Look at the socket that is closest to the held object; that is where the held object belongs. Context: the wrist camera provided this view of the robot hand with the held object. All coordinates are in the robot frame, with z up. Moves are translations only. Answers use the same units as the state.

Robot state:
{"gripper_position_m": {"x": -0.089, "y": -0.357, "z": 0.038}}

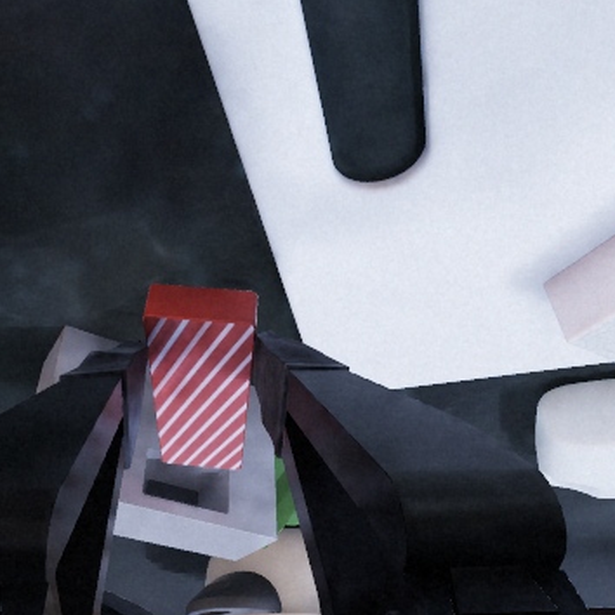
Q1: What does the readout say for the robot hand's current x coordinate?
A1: -0.089 m
